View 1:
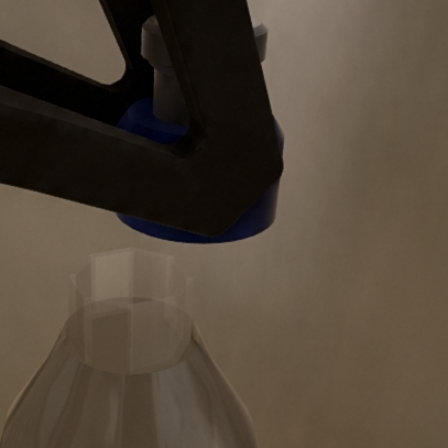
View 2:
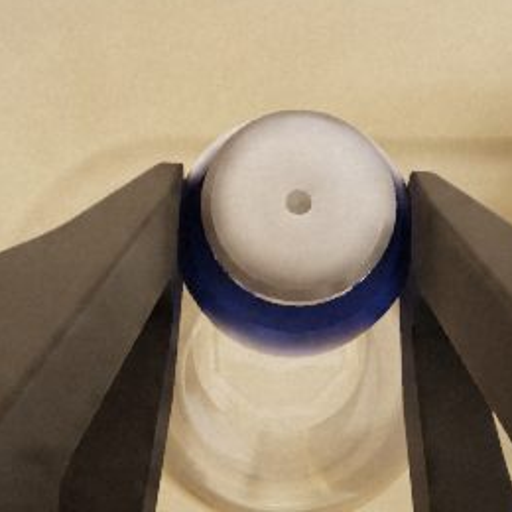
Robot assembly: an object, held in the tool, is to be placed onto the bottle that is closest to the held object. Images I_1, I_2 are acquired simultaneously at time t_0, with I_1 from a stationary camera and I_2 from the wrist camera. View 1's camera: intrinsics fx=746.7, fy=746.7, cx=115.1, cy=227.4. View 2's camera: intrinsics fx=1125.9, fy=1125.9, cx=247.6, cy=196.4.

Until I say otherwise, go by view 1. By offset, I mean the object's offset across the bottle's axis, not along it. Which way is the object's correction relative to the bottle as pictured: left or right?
Left
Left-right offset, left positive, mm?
-10.0 mm
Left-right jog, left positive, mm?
10.0 mm
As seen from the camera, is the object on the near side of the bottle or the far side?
far
